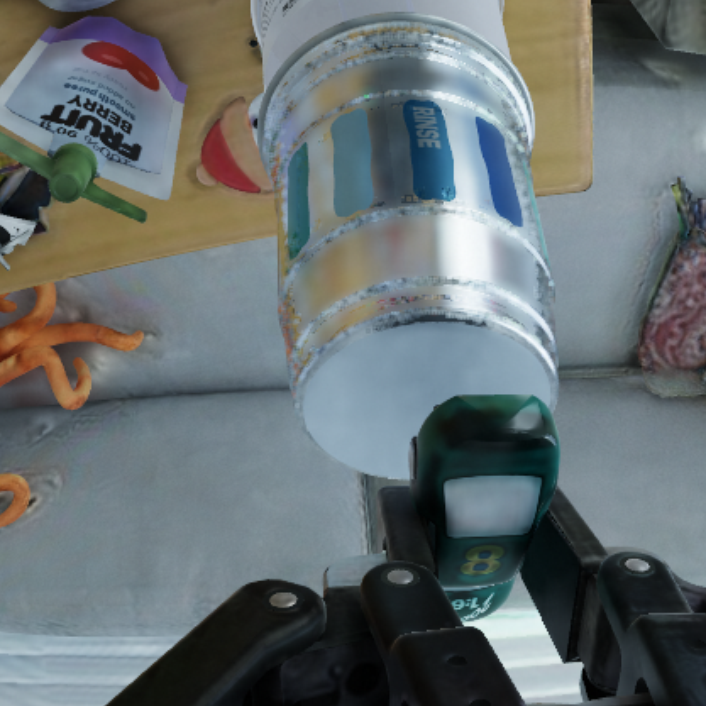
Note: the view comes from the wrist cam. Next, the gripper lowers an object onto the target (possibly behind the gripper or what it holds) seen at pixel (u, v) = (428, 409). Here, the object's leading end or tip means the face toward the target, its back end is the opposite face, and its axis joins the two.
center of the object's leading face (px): (463, 501)
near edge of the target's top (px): (415, 315)
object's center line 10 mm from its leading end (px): (469, 541)
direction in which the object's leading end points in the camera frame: [-0.04, -0.80, 0.59]
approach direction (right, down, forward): [-0.01, -0.82, 0.58]
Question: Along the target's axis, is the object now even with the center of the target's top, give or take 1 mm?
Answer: no
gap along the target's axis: 32.4 mm
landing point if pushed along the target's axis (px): (448, 385)
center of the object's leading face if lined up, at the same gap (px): (440, 523)
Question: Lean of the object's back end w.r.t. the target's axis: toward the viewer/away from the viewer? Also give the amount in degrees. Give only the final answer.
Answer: toward, 1°
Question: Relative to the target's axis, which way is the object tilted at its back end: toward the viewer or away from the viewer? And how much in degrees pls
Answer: toward, 1°
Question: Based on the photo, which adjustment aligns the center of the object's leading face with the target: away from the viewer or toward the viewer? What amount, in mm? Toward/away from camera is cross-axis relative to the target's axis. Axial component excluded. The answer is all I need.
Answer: away, 8.3 mm
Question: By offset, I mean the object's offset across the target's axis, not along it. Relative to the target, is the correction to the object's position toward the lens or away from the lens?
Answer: Away from the lens
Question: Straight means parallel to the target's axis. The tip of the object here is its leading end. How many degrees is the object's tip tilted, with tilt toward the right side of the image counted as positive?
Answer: -2°
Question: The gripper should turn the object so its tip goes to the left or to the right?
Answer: So the tip goes to the right.
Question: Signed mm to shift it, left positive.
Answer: 5.6 mm
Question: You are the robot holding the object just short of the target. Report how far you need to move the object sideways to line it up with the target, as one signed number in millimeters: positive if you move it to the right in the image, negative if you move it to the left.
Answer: -5.6 mm
